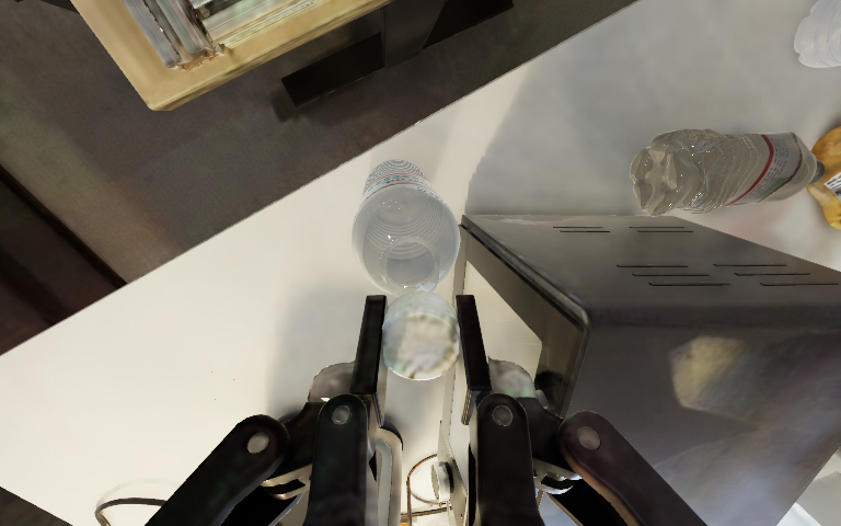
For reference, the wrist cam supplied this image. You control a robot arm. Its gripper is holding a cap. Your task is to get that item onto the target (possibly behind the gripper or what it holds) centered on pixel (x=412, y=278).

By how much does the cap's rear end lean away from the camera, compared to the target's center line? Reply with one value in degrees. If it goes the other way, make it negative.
-7.0

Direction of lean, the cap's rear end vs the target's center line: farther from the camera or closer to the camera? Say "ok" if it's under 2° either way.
closer

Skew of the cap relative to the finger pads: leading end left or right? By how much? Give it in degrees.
left, 0.1°

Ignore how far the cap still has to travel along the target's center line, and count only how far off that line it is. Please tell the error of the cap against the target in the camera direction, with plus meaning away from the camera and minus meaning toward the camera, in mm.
+2.0 mm

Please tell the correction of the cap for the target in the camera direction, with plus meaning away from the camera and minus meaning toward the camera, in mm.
-2.0 mm
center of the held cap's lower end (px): [420, 325]
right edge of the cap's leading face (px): [457, 320]
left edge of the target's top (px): [385, 283]
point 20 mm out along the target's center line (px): [416, 300]
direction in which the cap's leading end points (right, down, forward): [-0.01, -0.30, 0.95]
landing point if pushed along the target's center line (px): [412, 282]
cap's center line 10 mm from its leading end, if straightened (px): [423, 343]
